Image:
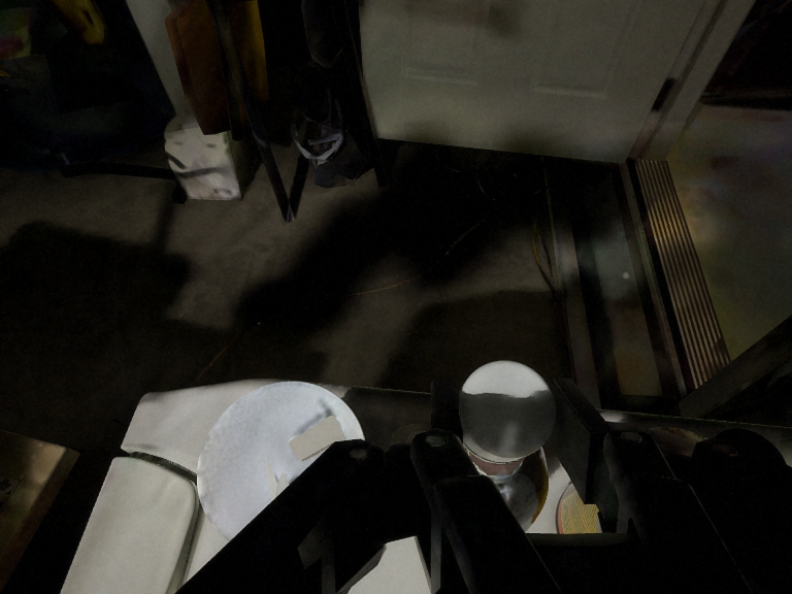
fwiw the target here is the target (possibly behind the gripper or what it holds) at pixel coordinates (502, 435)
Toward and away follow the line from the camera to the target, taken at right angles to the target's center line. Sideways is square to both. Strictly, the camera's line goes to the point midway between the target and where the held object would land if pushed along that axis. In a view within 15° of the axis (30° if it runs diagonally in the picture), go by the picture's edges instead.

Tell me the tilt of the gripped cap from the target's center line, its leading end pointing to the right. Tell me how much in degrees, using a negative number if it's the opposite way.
-6
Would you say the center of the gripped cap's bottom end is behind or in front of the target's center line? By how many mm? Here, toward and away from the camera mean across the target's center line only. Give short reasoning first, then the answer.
Leading end at (497, 416), target at (502, 435)
Gap along the axis ≈ 38.9 mm
Pushed straight on, it lands at (482, 448)
Its miss has a component of 21.4 px toward the viewer
Scale that way ≈ 2.35 px/mm
Offset = 21.4 / 2.35 = 9.1 mm
Answer: In front, 9.1 mm
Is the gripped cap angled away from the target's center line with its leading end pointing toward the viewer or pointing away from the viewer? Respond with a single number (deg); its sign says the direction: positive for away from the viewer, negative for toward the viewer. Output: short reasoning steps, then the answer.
Leading end at (497, 416)
20 mm back along its center line: (509, 407)
If it were straight, that would be at (508, 394)
The difference has a component of 10.5 px toward the viewer
At about 3.01 px/mm, that's 10.5 / 3.01 = 3.5 mm
Its top leans asin(3.5 / 20) = 10° that way, so its leading end points away from the viewer
Answer: +10
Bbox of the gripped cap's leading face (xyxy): [452, 371, 543, 463]
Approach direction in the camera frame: [0.01, 0.53, 0.84]
